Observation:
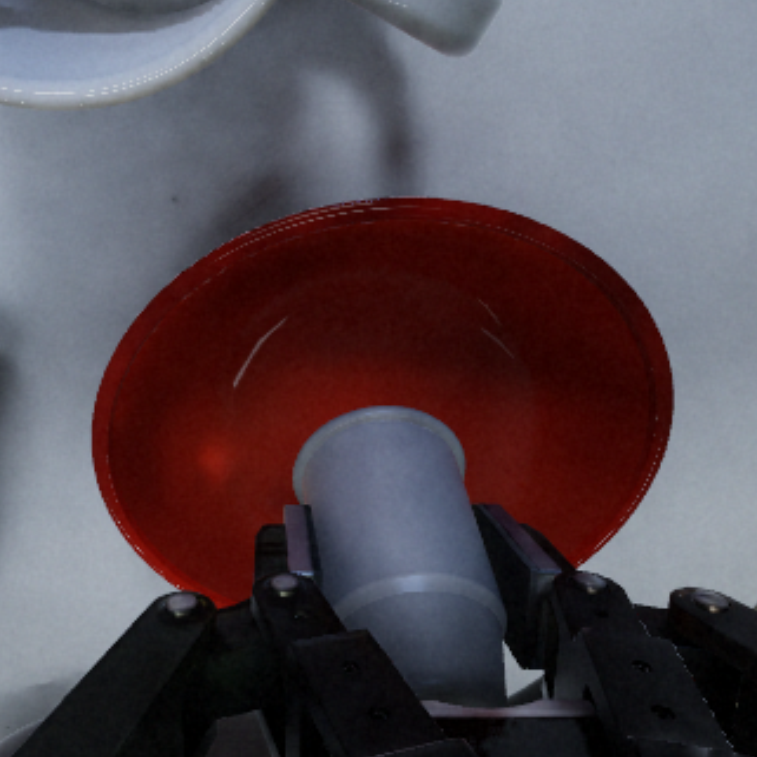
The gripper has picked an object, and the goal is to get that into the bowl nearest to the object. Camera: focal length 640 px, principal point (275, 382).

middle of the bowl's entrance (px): (377, 475)
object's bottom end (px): (377, 470)
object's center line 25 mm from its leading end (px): (392, 540)
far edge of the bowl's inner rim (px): (408, 630)
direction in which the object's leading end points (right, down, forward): [-0.01, -0.57, 0.82]
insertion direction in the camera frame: [-0.01, -0.57, 0.82]
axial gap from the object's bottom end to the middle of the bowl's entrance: 0.45 cm
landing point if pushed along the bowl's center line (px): (375, 459)
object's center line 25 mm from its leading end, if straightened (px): (391, 540)
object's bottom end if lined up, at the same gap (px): (379, 486)
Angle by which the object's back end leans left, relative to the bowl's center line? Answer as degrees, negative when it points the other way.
-1
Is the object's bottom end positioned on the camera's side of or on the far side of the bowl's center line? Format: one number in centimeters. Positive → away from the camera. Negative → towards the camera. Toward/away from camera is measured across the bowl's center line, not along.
-0.65
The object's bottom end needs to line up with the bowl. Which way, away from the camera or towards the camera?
away
